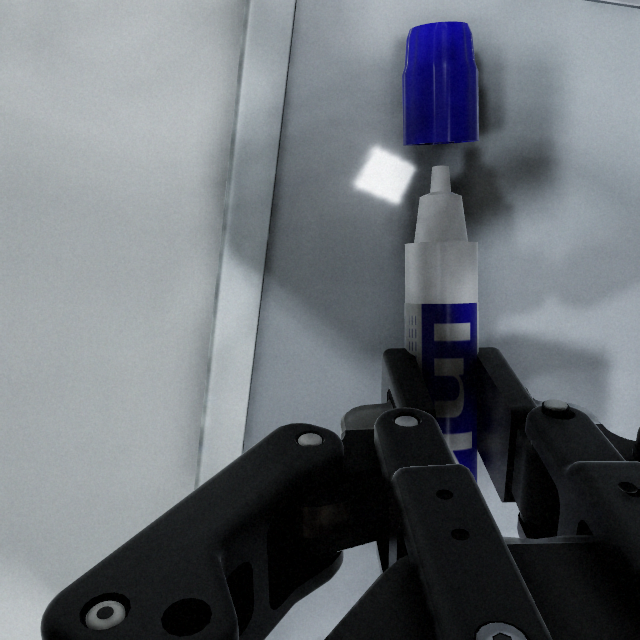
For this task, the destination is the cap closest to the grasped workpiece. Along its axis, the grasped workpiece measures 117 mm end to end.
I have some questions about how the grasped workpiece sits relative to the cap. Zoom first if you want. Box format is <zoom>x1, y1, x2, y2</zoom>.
<zoom>320, 100, 550, 330</zoom>
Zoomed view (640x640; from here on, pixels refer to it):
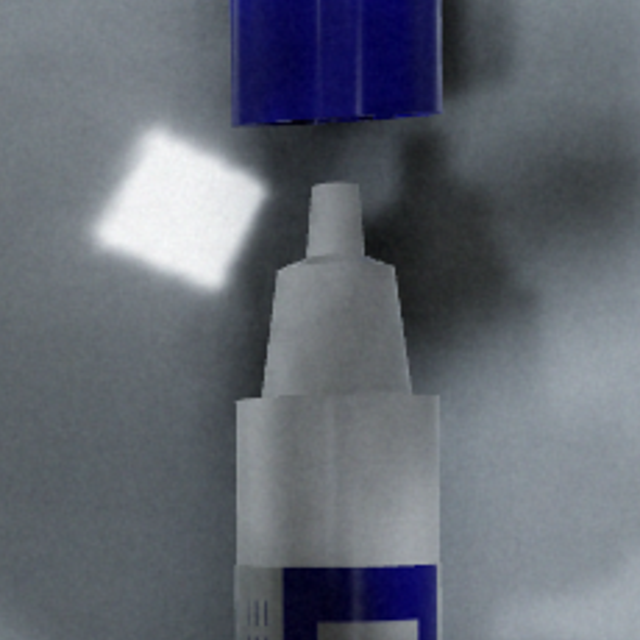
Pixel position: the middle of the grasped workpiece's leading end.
(335, 186)
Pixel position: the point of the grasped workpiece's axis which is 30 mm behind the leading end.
(336, 531)
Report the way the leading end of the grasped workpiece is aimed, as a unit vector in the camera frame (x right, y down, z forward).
[-0.01, -1.00, -0.06]
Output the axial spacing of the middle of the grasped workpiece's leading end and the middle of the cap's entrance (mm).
6 mm
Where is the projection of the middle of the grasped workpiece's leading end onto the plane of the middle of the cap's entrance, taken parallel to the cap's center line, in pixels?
(334, 118)
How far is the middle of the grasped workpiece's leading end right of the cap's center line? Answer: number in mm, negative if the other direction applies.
0
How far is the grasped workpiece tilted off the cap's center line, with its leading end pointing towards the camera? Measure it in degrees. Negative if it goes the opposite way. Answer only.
-9
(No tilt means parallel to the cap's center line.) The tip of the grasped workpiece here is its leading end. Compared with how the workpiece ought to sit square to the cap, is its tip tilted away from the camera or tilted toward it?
Away from the camera
